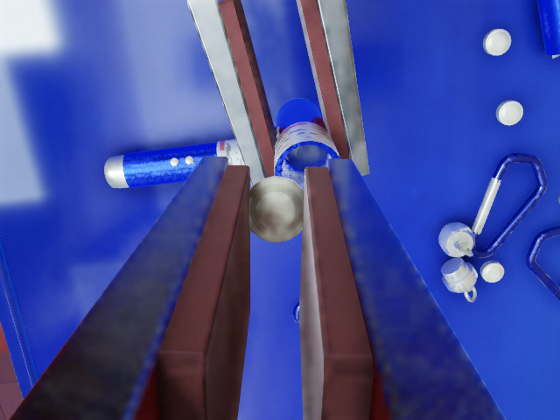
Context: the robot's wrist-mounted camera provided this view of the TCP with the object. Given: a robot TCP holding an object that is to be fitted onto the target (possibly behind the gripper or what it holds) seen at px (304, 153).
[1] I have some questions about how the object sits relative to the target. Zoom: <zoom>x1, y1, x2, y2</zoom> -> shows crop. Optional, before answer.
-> <zoom>150, 70, 390, 310</zoom>
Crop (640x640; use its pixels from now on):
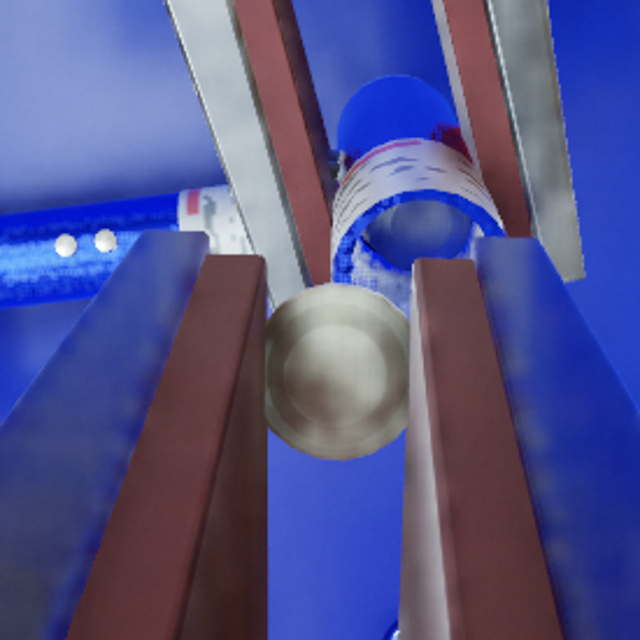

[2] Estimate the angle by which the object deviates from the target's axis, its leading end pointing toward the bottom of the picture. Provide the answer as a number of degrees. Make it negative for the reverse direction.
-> 14

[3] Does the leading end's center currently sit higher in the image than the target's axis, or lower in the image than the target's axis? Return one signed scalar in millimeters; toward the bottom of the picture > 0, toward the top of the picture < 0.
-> -3.0

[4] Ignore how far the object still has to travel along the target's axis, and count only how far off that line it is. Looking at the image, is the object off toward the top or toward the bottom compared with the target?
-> It's off toward the top of the image.
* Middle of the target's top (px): (412, 223)
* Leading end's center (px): (338, 367)
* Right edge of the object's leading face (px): (423, 368)
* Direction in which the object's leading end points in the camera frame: [0.02, -0.11, 0.99]
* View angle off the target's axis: 14°
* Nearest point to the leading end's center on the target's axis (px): (433, 420)
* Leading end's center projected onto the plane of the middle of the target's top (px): (351, 187)
